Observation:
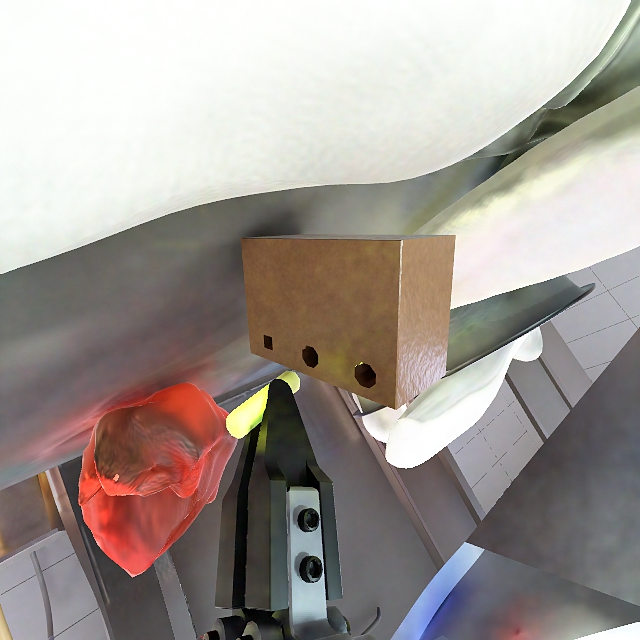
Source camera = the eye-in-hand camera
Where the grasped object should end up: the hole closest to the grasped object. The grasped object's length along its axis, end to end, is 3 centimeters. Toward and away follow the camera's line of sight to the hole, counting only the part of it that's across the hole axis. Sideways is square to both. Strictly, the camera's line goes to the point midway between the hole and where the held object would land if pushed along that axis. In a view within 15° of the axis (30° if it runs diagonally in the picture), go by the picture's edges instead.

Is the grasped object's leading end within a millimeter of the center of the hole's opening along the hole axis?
no
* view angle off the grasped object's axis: 51°
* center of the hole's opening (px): (310, 356)

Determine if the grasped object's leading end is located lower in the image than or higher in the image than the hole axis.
lower

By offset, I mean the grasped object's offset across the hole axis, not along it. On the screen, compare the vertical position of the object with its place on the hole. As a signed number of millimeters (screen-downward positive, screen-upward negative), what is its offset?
+5.3 mm

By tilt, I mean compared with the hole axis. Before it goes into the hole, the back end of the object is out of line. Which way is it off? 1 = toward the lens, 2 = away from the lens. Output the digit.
1

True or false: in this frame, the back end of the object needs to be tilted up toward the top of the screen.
True

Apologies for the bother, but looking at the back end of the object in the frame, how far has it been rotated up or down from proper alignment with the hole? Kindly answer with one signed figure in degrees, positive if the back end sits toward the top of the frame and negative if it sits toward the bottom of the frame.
-11°
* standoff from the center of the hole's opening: 11.4 mm
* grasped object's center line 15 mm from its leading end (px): (265, 400)
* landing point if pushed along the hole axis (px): (314, 369)
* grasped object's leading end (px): (293, 379)
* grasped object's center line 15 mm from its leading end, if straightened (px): (260, 393)
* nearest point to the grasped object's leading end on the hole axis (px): (288, 365)
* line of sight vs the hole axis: 50°
